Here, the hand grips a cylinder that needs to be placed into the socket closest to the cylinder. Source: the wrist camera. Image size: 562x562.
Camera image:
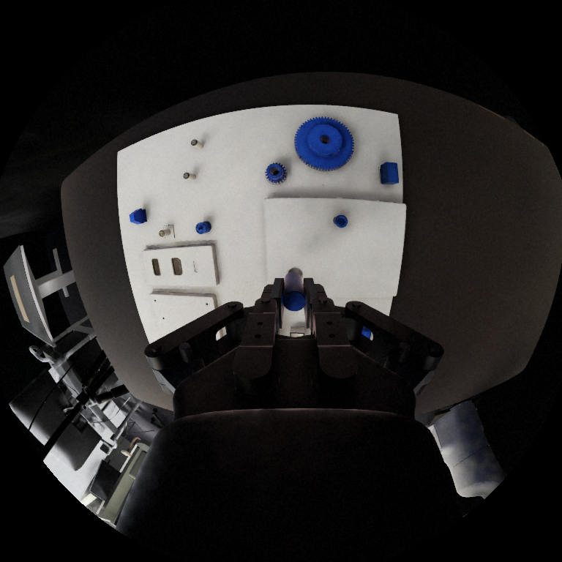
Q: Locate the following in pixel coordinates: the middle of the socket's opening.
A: [295, 275]
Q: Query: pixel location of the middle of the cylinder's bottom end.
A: [293, 279]
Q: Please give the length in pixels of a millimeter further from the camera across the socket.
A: 0.9
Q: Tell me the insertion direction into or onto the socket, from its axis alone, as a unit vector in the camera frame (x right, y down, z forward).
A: [0.11, -0.34, 0.93]
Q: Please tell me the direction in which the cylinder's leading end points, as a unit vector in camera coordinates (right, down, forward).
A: [0.04, -0.31, 0.95]
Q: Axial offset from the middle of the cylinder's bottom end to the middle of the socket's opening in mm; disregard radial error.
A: Hard to tell from this far: about 14 to 37 mm. A closer look would settle it.
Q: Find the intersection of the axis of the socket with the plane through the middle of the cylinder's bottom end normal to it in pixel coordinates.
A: [293, 286]
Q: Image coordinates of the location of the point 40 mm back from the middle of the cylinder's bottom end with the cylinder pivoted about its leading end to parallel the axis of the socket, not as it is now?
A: [290, 297]
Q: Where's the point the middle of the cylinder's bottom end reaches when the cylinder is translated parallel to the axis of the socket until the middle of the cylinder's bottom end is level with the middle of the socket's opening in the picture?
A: [294, 269]
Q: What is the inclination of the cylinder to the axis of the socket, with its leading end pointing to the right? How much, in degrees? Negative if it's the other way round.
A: -4
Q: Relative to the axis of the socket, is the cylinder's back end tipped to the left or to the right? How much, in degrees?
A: Right, 4°
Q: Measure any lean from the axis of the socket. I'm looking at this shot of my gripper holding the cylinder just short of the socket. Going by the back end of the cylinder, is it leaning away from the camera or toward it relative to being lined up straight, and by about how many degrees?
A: Toward the camera, 2°
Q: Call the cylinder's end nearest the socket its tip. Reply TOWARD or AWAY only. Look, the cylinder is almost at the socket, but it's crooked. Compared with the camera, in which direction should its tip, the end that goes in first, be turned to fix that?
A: TOWARD
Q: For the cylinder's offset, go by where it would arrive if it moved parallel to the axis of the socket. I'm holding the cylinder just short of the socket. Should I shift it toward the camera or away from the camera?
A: I should shift it away from the camera.
